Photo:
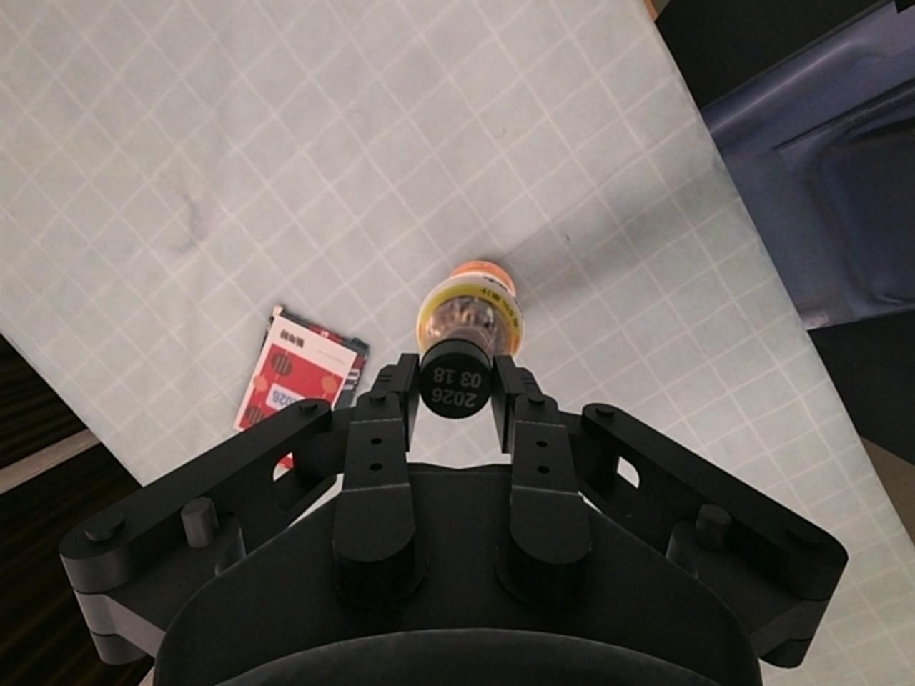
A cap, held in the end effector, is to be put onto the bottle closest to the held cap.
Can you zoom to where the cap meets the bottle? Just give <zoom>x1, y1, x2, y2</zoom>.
<zoom>400, 310, 520, 430</zoom>
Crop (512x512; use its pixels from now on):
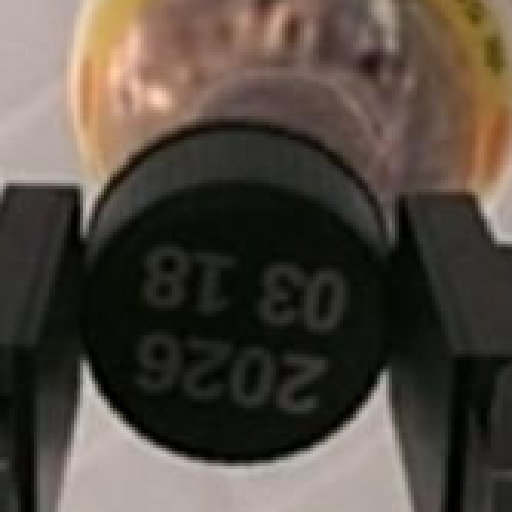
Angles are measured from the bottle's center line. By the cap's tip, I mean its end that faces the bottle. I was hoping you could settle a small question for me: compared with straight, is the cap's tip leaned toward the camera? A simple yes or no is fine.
Yes
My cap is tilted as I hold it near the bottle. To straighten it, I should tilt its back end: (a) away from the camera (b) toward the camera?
b
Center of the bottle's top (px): [264, 212]
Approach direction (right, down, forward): [0.09, -0.26, 0.96]
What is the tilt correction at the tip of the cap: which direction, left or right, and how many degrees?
Right, 6°
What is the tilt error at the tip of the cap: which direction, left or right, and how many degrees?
Left, 6°
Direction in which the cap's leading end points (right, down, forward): [-0.01, -0.33, 0.94]
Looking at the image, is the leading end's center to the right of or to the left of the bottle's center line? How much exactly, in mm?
Left, 1.4 mm
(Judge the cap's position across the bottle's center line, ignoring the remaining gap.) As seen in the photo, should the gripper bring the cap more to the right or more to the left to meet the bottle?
It should bring it more to the right.
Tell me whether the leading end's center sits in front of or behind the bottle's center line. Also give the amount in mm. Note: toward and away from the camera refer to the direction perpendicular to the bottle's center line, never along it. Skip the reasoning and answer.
In front, 1.8 mm
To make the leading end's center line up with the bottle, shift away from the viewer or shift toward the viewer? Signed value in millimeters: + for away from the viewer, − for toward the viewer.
1.8
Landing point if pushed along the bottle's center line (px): [255, 194]
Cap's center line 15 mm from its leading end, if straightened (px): [221, 314]
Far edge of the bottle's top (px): [236, 313]
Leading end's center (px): [237, 259]
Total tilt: 7°
